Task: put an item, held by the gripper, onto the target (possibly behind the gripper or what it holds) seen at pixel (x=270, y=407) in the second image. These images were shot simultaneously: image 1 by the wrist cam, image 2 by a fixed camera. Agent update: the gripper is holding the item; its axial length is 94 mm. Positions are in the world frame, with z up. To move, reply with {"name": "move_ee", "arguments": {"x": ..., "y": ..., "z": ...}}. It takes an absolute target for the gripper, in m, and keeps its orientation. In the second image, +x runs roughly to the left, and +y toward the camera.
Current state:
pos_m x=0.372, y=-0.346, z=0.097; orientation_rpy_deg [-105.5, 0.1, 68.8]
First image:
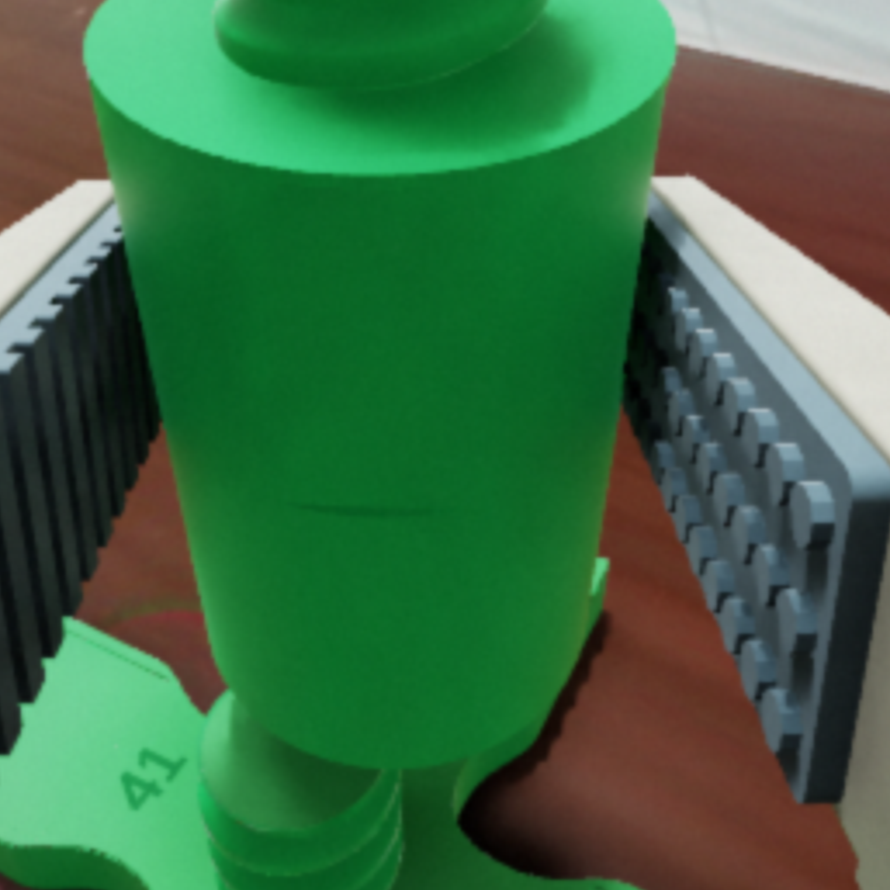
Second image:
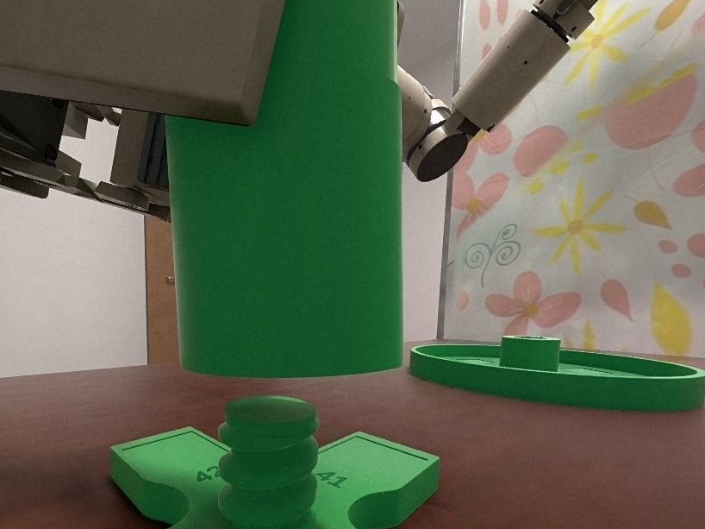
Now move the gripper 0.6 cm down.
{"name": "move_ee", "arguments": {"x": 0.372, "y": -0.346, "z": 0.091}}
